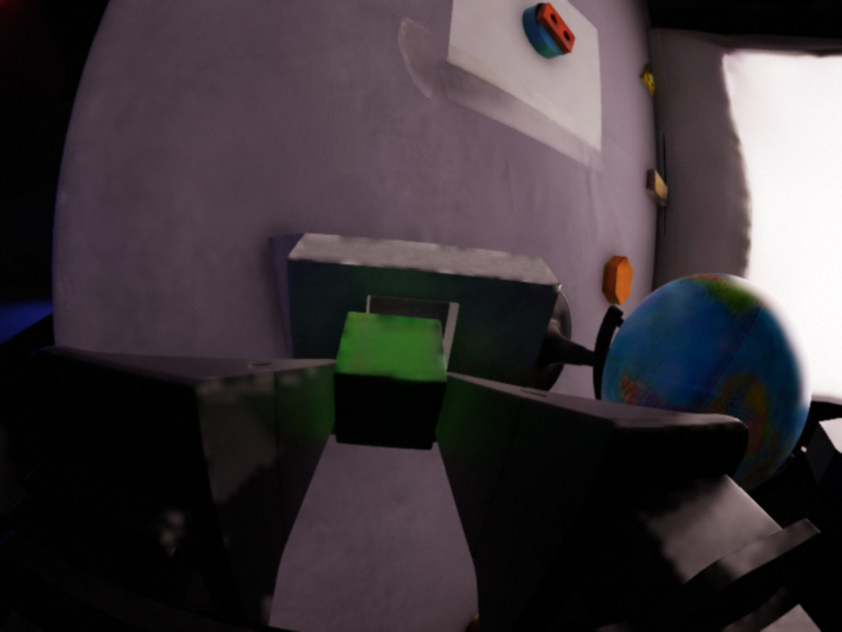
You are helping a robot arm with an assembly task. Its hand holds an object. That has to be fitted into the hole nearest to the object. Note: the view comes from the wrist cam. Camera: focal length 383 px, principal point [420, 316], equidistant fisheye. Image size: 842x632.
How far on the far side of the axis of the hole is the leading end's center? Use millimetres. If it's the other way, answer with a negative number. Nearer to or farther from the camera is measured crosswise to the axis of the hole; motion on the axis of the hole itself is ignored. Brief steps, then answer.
Leading end at [390, 351], hole at [409, 337]
Gap along the axis ≈ 4.6 mm
Pushed straight in, it lands at [391, 342]
Its miss has a component of 5.9 px away from the camera
Scale that way ≈ 2.61 px/mm
Offset = 5.9 / 2.61 = 2.3 mm
So: 2.3
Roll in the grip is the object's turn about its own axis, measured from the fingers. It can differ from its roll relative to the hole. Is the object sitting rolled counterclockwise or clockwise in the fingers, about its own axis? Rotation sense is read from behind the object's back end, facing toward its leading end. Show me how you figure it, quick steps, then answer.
Across its leading end, its midline runs from [347, 347] to [434, 355]
Square in the fingers, that would run from [347, 346] to [434, 356]
So it's rolled about 2° counterclockwise
So: Counterclockwise
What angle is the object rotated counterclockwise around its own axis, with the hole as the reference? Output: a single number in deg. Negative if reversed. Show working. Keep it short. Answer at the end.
Across its leading end, its midline runs from [347, 347] to [434, 355]
Matched to the hole, that would run from [347, 347] to [434, 354]
So it's rolled about 0°
So: 0
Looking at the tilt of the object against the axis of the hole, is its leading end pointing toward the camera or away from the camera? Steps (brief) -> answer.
Leading end at [390, 351]
20 mm back along its center line: [387, 397]
If it were straight, that would be at [388, 395]
The difference has a component of 2.0 px away from the camera
At about 2.74 px/mm, that's 2.0 / 2.74 = 0.7 mm
Its back end leans asin(0.7 / 20) = 2° that way, so its leading end points toward the camera
So: Toward
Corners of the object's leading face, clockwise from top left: [347, 310], [440, 318], [428, 386], [347, 379]
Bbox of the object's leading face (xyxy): [347, 310, 440, 386]
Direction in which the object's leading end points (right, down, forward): [-0.02, -0.54, 0.84]
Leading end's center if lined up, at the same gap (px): [409, 345]
